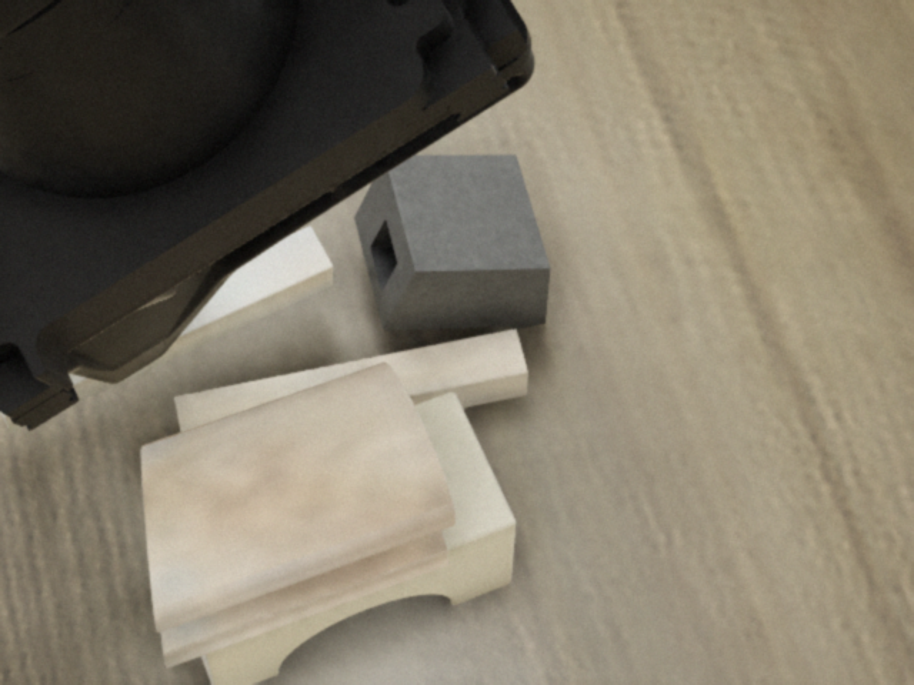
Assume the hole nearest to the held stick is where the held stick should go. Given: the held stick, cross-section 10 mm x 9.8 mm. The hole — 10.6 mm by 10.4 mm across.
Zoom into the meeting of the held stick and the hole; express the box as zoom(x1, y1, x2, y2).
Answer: zoom(140, 120, 480, 460)
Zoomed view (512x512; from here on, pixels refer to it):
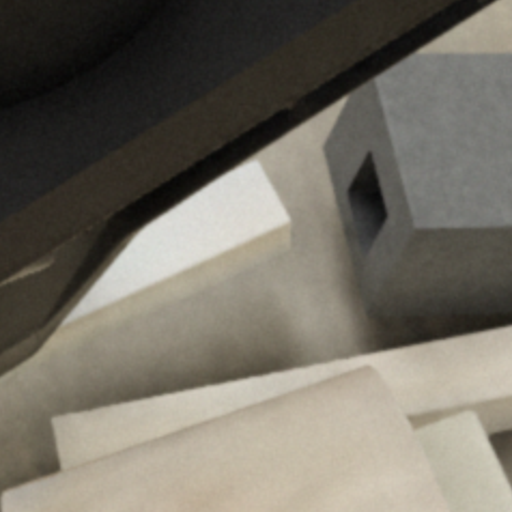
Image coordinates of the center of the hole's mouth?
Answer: (367, 204)
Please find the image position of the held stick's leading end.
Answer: (274, 204)
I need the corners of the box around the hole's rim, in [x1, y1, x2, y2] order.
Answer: [346, 148, 388, 259]
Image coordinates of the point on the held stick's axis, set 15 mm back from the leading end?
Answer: (171, 251)
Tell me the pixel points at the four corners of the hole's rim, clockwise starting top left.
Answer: (370, 148), (388, 216), (364, 259), (346, 192)
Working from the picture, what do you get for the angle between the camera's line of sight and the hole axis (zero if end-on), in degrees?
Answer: 69
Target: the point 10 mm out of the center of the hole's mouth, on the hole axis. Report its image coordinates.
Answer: (295, 205)
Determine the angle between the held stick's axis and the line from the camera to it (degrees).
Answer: 79
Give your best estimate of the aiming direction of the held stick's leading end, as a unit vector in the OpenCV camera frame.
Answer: [0.88, -0.42, 0.22]
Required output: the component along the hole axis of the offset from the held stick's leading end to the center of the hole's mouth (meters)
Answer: 0.0109
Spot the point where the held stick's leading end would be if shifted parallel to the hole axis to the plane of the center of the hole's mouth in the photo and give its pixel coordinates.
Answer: (351, 202)
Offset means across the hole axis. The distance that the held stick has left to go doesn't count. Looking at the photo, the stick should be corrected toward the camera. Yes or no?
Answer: Yes
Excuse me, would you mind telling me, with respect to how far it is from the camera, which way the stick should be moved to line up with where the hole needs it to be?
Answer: Nearer the camera
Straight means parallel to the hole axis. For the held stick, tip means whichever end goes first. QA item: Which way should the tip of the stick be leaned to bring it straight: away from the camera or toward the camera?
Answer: The tip should be leaned 8° away from the camera.
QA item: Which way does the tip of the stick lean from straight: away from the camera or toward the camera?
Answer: The tip leans 8° toward the camera.
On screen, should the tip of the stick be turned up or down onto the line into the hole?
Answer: down
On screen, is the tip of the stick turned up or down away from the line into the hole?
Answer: up
